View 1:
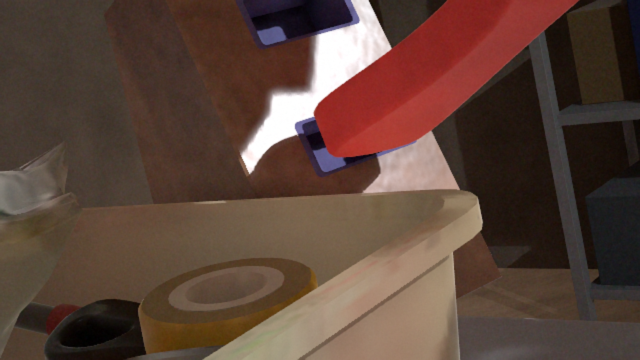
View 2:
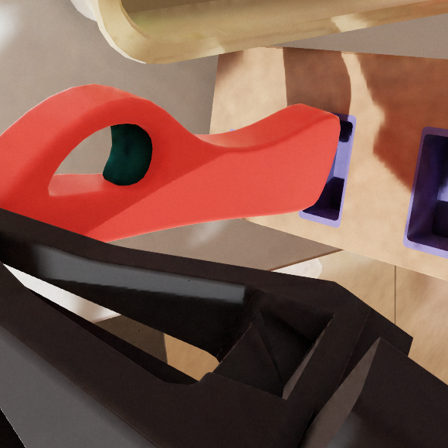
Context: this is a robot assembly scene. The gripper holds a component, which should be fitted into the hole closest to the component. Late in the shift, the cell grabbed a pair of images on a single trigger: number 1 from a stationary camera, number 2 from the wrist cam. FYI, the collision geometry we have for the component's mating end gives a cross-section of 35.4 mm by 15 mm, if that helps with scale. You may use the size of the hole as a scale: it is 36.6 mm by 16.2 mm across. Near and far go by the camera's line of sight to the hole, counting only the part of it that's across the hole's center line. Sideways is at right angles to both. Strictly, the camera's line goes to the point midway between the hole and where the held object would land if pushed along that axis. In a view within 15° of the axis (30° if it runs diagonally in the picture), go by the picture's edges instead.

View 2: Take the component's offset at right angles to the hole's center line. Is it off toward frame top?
Yes
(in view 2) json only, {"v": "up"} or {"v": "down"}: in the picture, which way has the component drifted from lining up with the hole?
{"v": "up"}
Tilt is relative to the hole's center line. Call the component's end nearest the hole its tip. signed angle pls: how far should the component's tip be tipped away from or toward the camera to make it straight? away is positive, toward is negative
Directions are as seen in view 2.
-5°
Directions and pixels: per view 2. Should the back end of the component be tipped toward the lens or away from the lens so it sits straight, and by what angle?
Away from the lens, 5°
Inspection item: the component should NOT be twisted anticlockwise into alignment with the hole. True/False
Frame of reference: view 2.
False
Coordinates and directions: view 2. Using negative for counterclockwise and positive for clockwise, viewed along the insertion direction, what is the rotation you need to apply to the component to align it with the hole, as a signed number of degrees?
-8°
